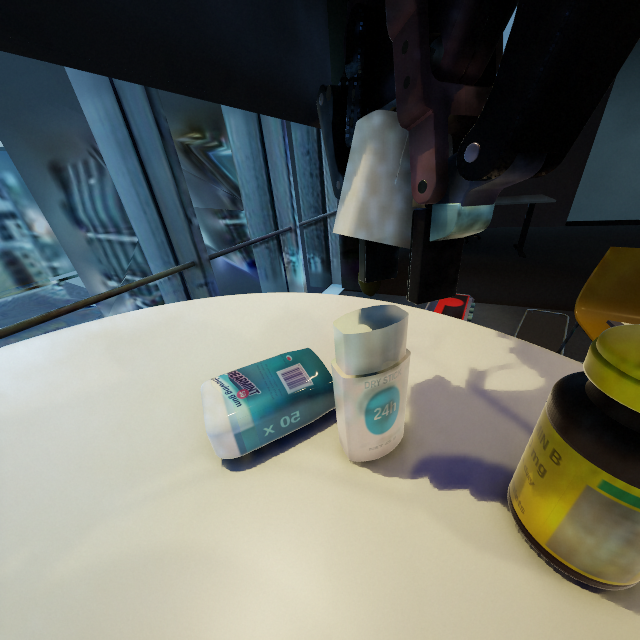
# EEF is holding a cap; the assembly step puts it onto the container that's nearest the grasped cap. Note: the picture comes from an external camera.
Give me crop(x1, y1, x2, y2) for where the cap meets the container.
crop(190, 100, 500, 410)
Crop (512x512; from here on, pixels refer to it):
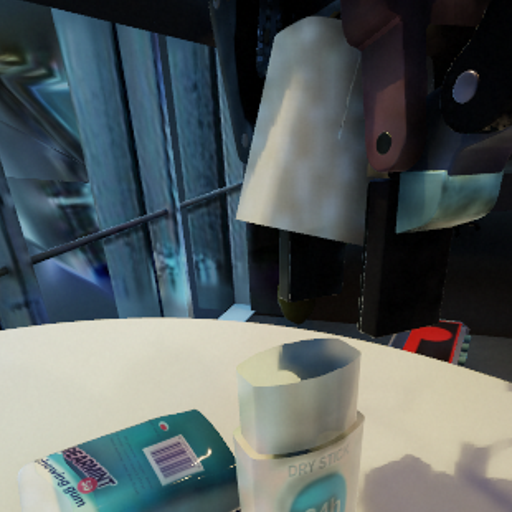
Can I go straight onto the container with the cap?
Not yet. Tilt the cap's tail end 15.4° left and 12.2° to the near side, pivoting on its leading end. Move the cap 5.1 mm left and 2.2 mm to the near side. Then guide it straight on.
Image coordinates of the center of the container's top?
(298, 359)
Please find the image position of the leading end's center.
(316, 236)
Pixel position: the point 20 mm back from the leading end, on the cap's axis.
(338, 158)
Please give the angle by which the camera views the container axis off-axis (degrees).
61.2
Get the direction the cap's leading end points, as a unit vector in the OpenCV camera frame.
[-0.20, 0.92, 0.33]
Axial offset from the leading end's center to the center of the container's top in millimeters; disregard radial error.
37.9 mm
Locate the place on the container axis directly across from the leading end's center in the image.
(297, 239)
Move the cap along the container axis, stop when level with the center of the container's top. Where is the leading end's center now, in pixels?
(315, 356)
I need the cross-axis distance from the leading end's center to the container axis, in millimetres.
5.6
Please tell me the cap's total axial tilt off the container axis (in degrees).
19.6
